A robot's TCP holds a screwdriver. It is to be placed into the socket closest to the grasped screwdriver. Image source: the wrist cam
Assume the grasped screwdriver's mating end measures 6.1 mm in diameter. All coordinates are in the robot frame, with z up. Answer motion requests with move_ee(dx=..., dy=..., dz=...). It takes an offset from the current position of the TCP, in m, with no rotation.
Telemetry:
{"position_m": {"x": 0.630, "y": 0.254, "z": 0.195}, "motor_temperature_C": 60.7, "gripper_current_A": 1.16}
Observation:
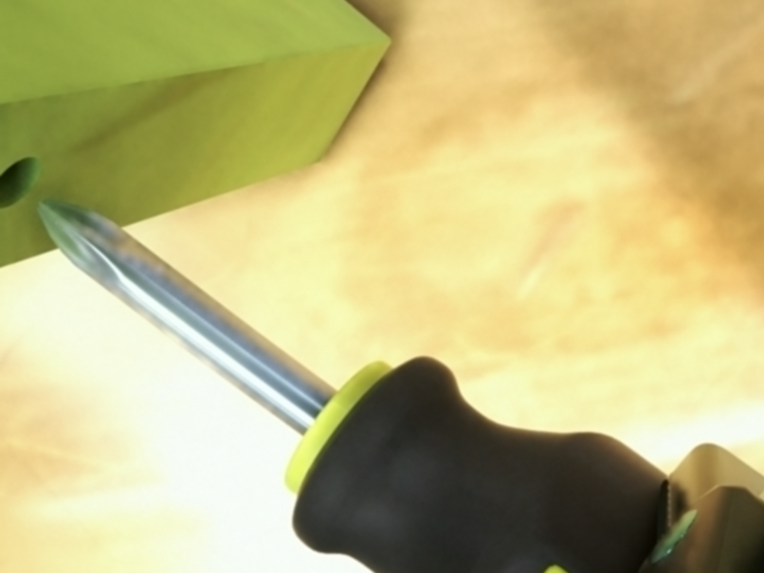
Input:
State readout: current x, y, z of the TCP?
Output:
{"x": 0.630, "y": 0.254, "z": 0.195}
